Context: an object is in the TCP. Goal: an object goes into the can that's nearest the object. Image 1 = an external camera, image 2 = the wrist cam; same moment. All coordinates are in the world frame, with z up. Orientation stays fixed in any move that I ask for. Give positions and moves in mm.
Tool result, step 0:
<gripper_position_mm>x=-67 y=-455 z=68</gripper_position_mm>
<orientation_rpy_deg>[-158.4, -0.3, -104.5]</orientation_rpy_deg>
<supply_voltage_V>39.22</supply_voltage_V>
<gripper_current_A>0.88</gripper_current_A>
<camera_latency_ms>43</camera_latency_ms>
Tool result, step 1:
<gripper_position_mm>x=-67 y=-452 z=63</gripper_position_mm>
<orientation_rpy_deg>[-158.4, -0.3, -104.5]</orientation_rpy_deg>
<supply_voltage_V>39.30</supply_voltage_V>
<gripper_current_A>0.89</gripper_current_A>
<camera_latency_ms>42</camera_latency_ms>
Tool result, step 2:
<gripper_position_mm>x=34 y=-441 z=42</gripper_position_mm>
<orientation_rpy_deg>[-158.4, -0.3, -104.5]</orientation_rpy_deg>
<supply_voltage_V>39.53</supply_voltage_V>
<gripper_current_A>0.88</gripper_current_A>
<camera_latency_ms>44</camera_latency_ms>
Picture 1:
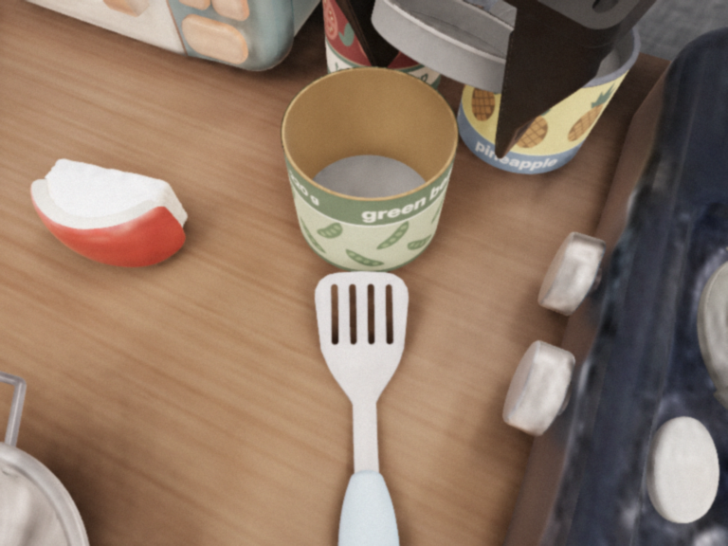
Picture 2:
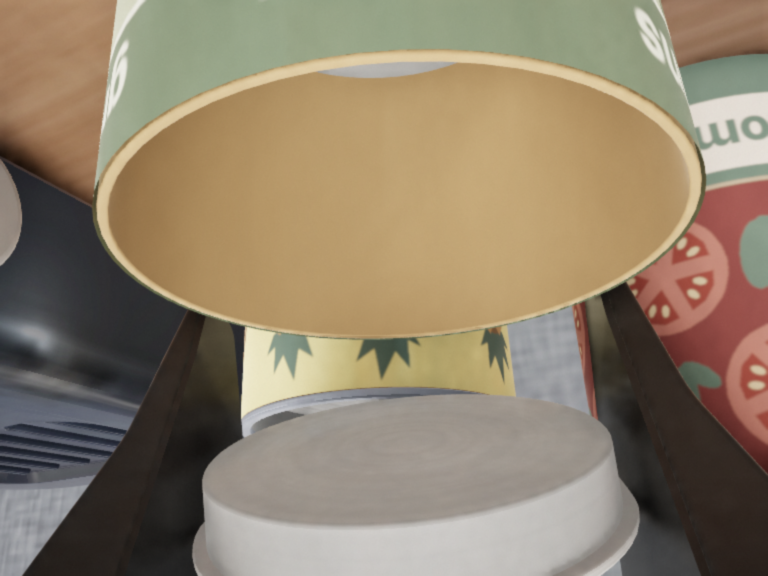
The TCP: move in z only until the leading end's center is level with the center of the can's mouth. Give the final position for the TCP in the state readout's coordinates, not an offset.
x=34 y=-441 z=27
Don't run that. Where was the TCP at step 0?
x=-67 y=-455 z=68
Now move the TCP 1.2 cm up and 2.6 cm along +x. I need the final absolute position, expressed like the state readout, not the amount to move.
x=60 y=-441 z=54
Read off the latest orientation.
[-158.4, -0.3, -104.5]
